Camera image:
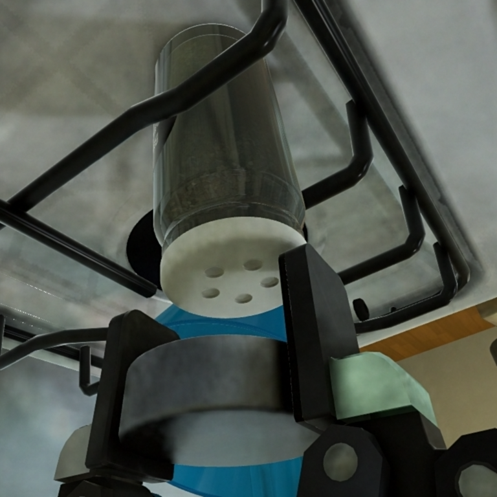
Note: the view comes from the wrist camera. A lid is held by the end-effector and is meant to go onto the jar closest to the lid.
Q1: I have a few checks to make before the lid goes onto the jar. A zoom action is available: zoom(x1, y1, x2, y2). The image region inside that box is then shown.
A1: zoom(80, 187, 390, 497)
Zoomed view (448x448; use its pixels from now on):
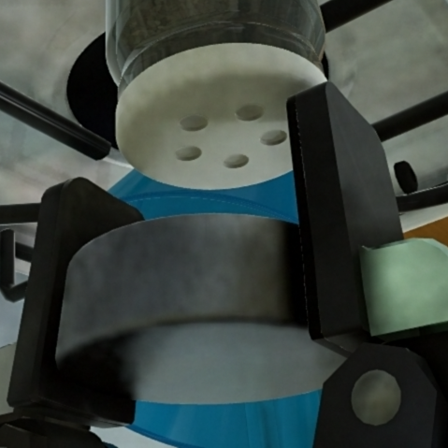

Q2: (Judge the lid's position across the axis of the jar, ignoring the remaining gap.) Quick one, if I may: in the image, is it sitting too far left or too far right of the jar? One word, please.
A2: left

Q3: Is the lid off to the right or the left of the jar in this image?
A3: The left

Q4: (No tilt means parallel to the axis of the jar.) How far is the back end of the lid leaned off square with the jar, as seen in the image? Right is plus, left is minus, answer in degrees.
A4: -5.4°

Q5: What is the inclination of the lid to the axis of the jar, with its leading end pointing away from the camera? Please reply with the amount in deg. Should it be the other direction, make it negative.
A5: 0.4
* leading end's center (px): [212, 275]
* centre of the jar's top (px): [228, 138]
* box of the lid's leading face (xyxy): [68, 210, 353, 321]
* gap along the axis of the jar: 24.6 mm
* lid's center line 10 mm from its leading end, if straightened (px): [218, 341]
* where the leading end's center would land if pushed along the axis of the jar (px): [198, 142]
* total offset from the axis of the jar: 5.3 mm
